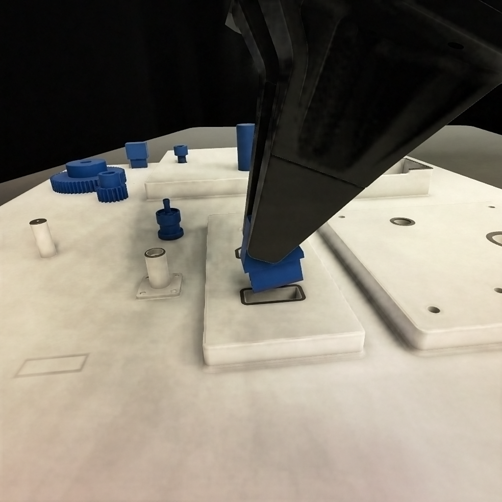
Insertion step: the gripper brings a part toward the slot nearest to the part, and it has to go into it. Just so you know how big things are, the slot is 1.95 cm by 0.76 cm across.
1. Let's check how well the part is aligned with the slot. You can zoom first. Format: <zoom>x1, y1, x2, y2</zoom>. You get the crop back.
<zoom>210, 230, 330, 350</zoom>
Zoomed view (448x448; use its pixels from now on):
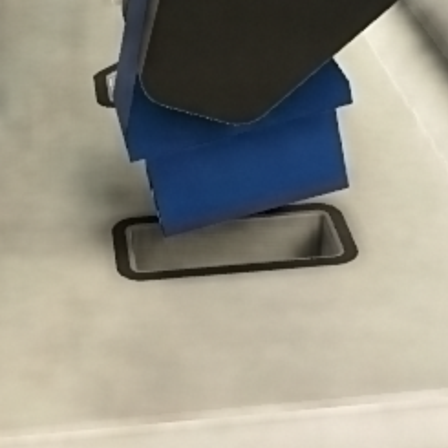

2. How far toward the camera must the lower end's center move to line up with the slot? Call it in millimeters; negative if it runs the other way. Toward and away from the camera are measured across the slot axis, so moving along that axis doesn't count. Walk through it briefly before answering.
Lower end at (249,195), slot at (232,239)
Gap along the axis ≈ 4.5 mm
Pushed straight in, it lands at (249,234)
Its miss has a component of 5.7 px away from the camera
Scale that way ≈ 5.62 px/mm
Offset = 5.7 / 5.62 = 1.0 mm
=> 1.0

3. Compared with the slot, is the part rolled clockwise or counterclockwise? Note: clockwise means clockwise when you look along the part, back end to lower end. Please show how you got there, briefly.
Across its lower end, its midline runs from (159,219) to (339,171)
Matched to the slot, that would run from (158,217) to (340,173)
So it's rolled about 3° counterclockwise
=> Counterclockwise

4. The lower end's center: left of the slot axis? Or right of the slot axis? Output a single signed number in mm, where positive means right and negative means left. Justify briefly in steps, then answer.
Lower end at (249,195), slot at (232,239)
Gap along the axis ≈ 4.5 mm
Pushed straight in, it lands at (249,234)
Its miss has a component of 16.9 px right
Scale that way ≈ 10.27 px/mm
Offset = 16.9 / 10.27 = 1.6 mm
=> 1.6

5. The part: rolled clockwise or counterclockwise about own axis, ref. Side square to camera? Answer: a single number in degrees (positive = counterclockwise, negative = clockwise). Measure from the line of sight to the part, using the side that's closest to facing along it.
6

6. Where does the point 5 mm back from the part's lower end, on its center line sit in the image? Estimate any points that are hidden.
(240,150)

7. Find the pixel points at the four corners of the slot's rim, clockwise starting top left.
(129,227), (322,211), (340,253), (136,270)

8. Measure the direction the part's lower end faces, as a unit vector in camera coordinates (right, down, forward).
[0.21, 0.88, 0.42]

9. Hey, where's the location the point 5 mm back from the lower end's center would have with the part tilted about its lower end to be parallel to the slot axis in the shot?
(249,149)
